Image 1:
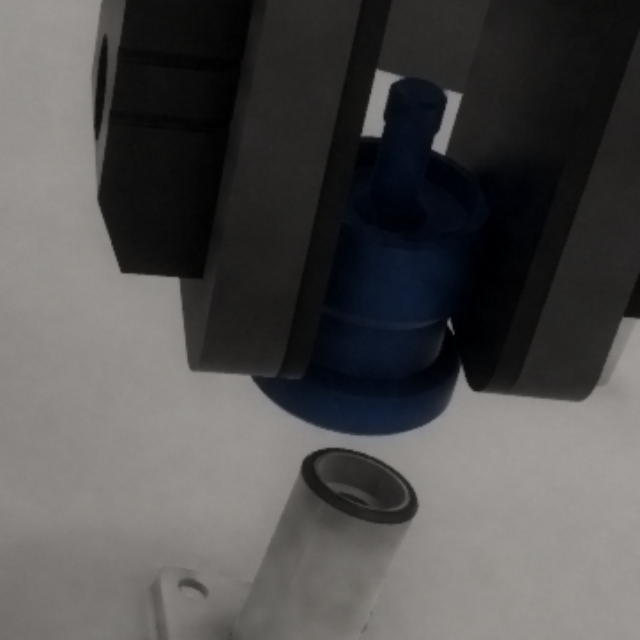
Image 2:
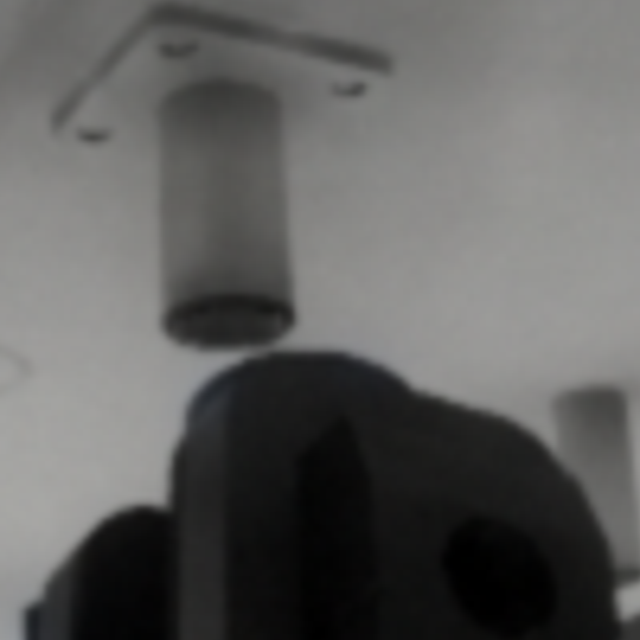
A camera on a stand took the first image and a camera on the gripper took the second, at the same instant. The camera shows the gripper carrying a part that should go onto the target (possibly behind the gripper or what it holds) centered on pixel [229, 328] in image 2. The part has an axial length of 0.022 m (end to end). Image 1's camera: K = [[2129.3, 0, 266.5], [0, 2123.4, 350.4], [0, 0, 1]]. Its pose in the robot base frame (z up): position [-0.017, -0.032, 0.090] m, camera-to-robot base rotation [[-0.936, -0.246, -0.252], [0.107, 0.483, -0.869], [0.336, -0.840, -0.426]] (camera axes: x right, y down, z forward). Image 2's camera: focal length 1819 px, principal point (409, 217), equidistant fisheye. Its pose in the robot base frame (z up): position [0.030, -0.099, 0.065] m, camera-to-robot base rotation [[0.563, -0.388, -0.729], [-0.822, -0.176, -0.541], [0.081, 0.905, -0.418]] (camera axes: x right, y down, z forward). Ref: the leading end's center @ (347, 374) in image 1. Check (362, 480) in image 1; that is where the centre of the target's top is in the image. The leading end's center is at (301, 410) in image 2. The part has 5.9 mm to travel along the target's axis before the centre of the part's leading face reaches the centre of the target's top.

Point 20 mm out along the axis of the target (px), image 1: (473, 224)
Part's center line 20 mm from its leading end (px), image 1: (412, 119)
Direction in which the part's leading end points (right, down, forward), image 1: [-0.18, 0.80, 0.58]
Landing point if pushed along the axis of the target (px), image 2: (296, 320)
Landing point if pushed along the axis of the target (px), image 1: (317, 446)

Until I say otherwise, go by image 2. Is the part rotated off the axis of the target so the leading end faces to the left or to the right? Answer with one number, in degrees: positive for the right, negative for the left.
1

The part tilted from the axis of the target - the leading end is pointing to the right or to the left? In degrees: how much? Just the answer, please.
Right, 1°

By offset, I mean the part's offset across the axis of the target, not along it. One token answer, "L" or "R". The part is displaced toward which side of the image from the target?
R

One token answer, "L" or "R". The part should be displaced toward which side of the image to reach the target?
L

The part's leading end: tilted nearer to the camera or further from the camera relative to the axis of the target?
Further

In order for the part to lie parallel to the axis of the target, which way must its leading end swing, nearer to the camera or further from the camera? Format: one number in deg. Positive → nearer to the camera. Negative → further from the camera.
13

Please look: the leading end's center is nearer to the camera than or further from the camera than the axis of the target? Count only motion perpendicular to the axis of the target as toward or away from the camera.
Nearer

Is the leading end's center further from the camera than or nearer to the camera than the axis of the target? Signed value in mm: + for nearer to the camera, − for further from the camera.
0.8
